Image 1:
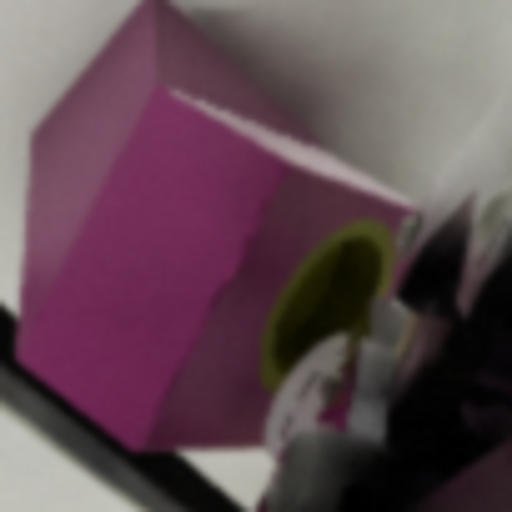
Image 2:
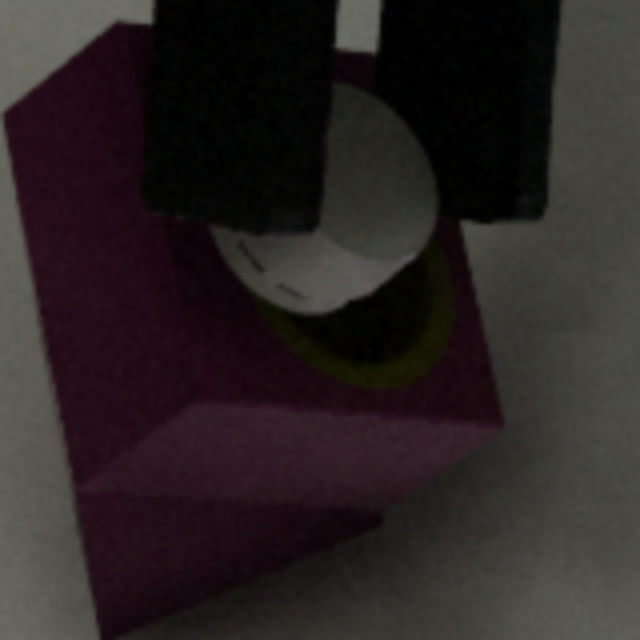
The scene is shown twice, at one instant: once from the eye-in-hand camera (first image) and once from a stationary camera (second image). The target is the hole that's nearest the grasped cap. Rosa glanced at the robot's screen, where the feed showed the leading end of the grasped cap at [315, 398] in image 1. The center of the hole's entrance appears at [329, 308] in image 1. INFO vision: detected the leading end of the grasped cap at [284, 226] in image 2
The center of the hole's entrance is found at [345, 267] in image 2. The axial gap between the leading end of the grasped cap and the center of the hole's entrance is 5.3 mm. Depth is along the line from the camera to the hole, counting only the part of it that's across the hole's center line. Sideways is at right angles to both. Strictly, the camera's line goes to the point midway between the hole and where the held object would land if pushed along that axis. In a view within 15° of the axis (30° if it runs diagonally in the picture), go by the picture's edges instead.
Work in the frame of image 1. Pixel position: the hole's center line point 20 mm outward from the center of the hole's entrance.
[440, 380]

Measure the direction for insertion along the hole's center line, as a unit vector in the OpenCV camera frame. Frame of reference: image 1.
[-0.77, -0.46, 0.44]

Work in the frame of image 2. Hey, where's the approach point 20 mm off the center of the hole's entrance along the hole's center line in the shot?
[454, 187]

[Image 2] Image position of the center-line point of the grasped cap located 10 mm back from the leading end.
[339, 185]

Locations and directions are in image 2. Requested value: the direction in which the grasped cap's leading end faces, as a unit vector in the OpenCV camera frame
[-0.61, 0.43, 0.67]

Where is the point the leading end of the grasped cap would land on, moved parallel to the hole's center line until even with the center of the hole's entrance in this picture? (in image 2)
[256, 247]

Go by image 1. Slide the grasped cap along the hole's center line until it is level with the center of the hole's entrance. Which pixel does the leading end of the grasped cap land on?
[287, 379]

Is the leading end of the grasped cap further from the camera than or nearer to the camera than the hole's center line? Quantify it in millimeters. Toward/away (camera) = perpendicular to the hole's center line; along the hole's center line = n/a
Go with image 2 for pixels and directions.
Nearer, 9.0 mm

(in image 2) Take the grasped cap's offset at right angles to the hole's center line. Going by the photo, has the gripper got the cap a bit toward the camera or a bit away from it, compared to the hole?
A bit toward the camera, 9.0 mm.
